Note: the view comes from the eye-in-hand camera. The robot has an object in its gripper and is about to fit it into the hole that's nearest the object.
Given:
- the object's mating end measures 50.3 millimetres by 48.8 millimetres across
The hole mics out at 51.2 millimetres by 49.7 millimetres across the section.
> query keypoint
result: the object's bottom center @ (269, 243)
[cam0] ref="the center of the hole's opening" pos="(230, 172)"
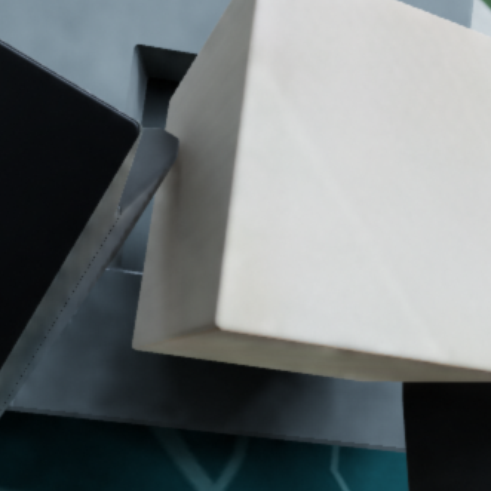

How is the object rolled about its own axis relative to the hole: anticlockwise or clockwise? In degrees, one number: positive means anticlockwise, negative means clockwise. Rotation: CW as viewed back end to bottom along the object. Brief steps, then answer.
Across its bottom, its midline runs from (255, 368) to (281, 129)
Matched to the hole, that would run from (258, 368) to (279, 129)
So it's rolled about 1° clockwise
So: -1
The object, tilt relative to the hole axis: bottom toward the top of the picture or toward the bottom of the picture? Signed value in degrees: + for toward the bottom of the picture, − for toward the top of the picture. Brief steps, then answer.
Bottom at (269, 243)
50 mm back along its center line: (409, 174)
If it were straight, that would be at (295, 225)
The difference has a component of 54.4 px toward the top of the picture
At about 7.72 px/mm, that's 54.4 / 7.72 = 7.0 mm
Its back end leans asin(7.0 / 50) = 8° that way, so its bottom points toward the bottom of the picture
So: +8
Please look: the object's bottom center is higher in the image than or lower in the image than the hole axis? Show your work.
Bottom at (269, 243), hole at (230, 172)
Gap along the axis ≈ 12.6 mm
Pushed straight in, it lands at (265, 246)
Its miss has a component of 73.3 px toward the bottom of the picture
Scale that way ≈ 4.48 px/mm
Offset = 73.3 / 4.48 = 16.4 mm
So: Lower
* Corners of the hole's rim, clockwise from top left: (134, 44), (353, 77), (326, 300), (101, 272)
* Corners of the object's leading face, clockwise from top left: (168, 99), (380, 156), (365, 381), (129, 353)
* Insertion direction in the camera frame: [-0.09, 0.05, 0.99]
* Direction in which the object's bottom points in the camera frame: [-0.39, 0.19, 0.90]
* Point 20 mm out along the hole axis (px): (231, 156)
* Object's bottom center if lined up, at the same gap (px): (231, 162)
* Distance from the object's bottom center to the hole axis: 18.1 mm
